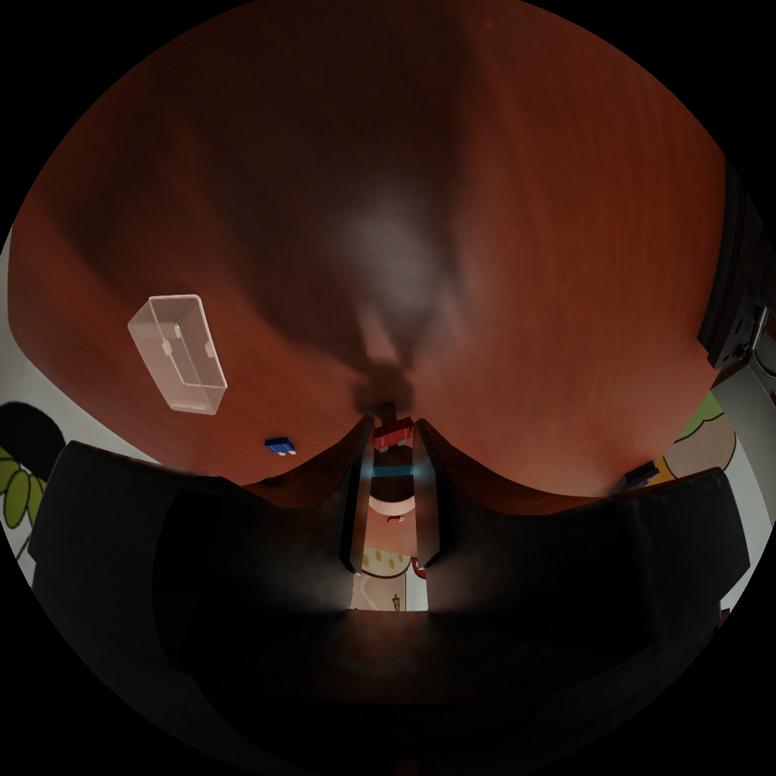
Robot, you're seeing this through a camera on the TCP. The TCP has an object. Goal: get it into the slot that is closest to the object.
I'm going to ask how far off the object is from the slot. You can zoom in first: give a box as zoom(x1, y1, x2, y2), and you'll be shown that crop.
zoom(350, 400, 450, 500)
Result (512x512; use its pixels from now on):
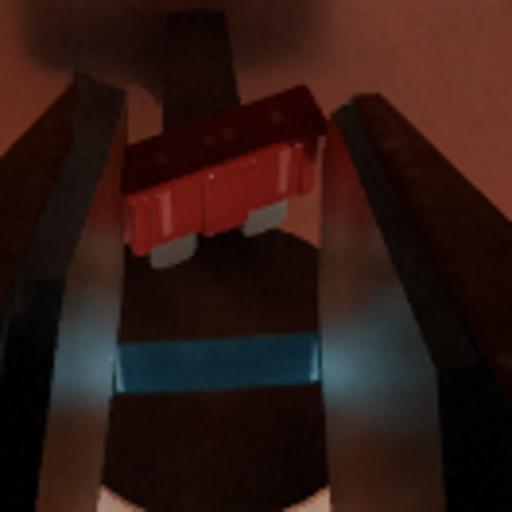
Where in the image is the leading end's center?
(217, 245)
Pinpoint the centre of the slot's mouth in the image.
(216, 364)
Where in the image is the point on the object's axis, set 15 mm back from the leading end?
(218, 165)
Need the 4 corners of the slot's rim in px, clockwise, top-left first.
(115, 345), (315, 335), (319, 381), (116, 392)
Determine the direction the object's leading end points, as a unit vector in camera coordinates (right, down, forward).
[0.01, 0.66, 0.75]
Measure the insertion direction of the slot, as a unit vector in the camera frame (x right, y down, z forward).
[0.03, 0.66, 0.75]
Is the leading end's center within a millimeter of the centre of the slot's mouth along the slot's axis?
Yes
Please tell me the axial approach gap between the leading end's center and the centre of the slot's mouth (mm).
0.3 mm
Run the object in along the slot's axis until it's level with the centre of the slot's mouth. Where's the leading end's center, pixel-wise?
(217, 246)
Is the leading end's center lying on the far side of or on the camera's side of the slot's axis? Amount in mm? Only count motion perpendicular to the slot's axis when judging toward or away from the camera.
Far side, 12.8 mm
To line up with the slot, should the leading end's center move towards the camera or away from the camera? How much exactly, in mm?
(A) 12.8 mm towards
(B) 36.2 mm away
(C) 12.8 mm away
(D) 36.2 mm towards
A
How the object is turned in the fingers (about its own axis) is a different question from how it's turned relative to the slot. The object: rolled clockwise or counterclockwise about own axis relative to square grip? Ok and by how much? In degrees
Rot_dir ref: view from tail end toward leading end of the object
Counterclockwise, 24 degrees
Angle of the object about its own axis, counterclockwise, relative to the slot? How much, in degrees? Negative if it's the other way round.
20
